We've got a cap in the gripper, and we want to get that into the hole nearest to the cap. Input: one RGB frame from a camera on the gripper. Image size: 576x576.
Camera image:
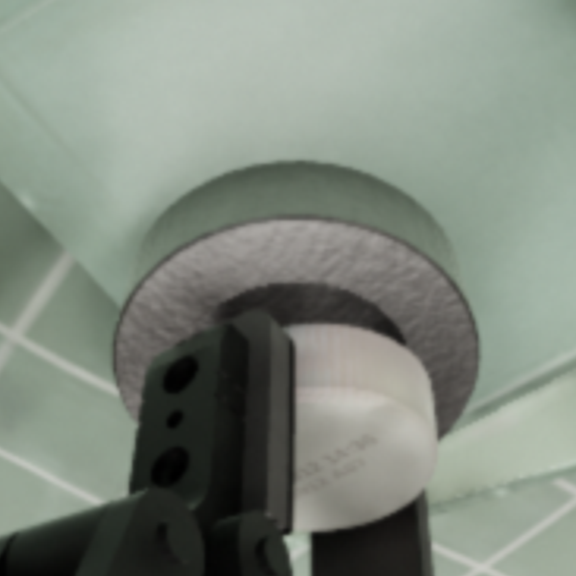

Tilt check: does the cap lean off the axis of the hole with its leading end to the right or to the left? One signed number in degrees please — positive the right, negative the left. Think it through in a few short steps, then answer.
Leading end at (315, 400)
10 mm back along its center line: (317, 446)
If it were straight, that would be at (316, 440)
The difference has a component of 0.3 px to the right
At about 5.82 px/mm, that's 0.3 / 5.82 = 0.1 mm
Its back end leans asin(0.1 / 10) = 1° that way, so its leading end points to the left
Answer: -1

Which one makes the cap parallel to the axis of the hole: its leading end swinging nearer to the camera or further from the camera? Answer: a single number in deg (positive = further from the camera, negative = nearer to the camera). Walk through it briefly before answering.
If it were straight, the cap would be seen about 43° from end-on
It's seen about 52° from end-on
Its back end leans 52 - 43 = 9° further from the camera, so its leading end points nearer to the camera
Answer: 9

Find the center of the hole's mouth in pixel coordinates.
(296, 375)

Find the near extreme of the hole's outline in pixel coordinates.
(293, 282)

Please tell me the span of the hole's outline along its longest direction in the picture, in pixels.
229 px

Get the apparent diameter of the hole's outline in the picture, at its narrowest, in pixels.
171 px

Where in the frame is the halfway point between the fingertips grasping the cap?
(303, 438)

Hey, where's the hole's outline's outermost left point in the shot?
(181, 377)

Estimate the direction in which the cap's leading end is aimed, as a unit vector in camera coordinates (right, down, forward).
[0.04, -0.69, 0.72]

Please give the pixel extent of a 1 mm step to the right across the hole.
5.4

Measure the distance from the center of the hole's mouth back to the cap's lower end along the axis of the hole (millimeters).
7.2 mm

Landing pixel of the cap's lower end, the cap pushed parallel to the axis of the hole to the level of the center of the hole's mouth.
(315, 374)
